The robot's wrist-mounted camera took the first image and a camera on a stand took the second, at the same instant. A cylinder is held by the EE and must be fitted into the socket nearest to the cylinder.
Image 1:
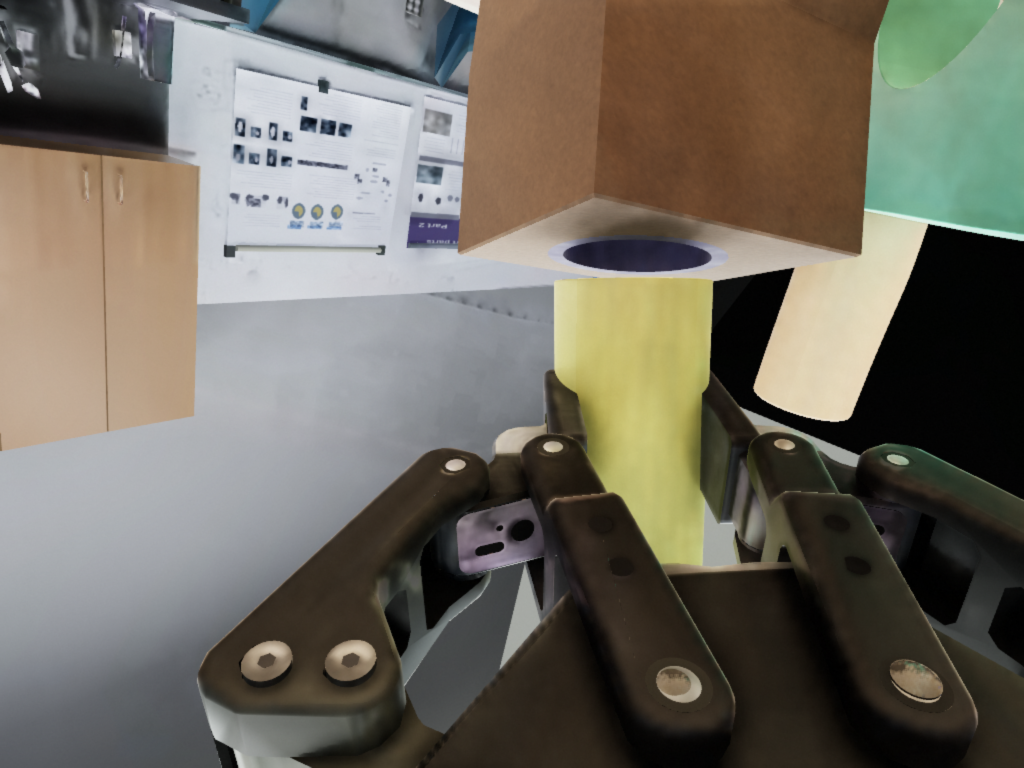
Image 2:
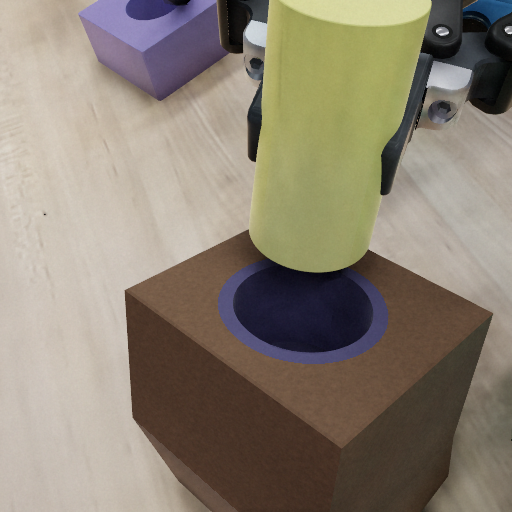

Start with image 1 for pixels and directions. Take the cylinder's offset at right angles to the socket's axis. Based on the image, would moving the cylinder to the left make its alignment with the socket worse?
Yes
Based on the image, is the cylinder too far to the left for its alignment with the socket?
Yes
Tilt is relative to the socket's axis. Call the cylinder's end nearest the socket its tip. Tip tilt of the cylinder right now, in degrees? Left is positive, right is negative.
+2°
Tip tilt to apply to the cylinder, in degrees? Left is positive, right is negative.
-2°
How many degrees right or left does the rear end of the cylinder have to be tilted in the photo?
2° left.
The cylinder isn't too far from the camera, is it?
No, it isn't.
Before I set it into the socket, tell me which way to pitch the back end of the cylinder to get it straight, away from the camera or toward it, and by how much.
Toward the camera by 8°
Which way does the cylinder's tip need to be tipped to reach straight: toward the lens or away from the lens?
Away from the lens, by 8°.
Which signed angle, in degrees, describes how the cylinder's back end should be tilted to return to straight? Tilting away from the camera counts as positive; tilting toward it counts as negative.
-8°
